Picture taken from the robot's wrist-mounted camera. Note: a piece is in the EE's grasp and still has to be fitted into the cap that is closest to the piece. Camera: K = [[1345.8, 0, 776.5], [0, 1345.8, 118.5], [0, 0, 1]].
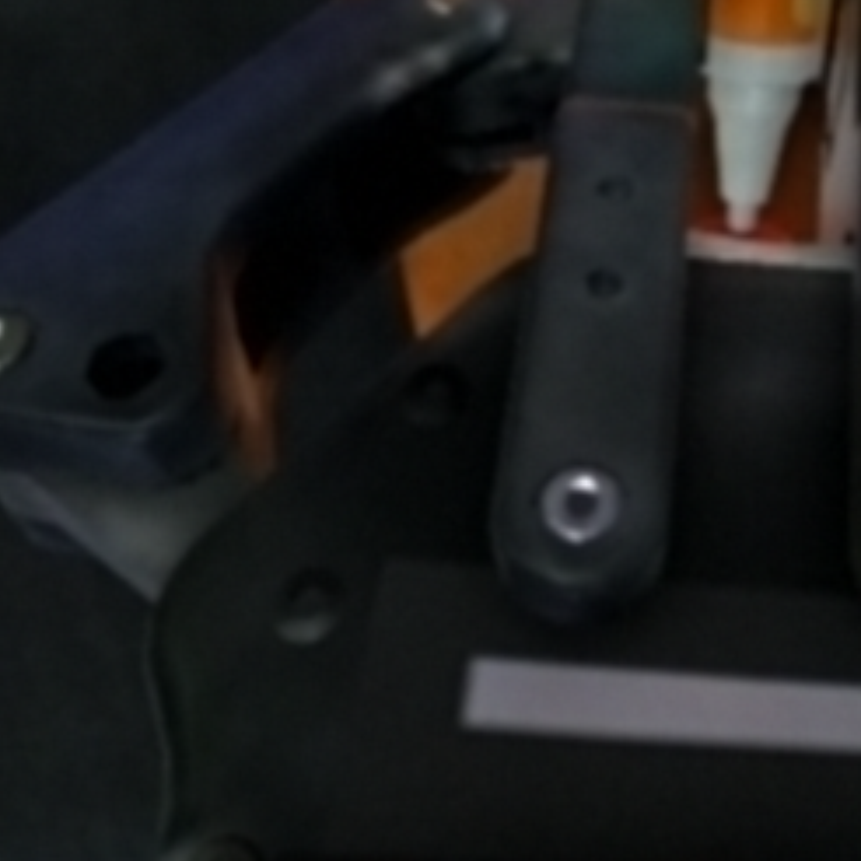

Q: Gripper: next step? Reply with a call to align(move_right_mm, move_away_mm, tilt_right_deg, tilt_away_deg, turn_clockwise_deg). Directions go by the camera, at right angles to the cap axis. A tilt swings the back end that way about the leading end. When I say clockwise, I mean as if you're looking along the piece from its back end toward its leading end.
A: align(0.0, 1.6, 0, 0, 0)
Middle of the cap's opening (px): (740, 240)
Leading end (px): (741, 229)
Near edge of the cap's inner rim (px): (738, 260)
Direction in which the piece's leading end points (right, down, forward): [-0.09, 0.93, 0.35]
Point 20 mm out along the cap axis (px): (753, 107)
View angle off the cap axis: 65 degrees
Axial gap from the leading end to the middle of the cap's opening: 3 mm
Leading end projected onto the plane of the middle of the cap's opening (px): (739, 245)
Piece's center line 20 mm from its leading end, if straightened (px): (754, 93)
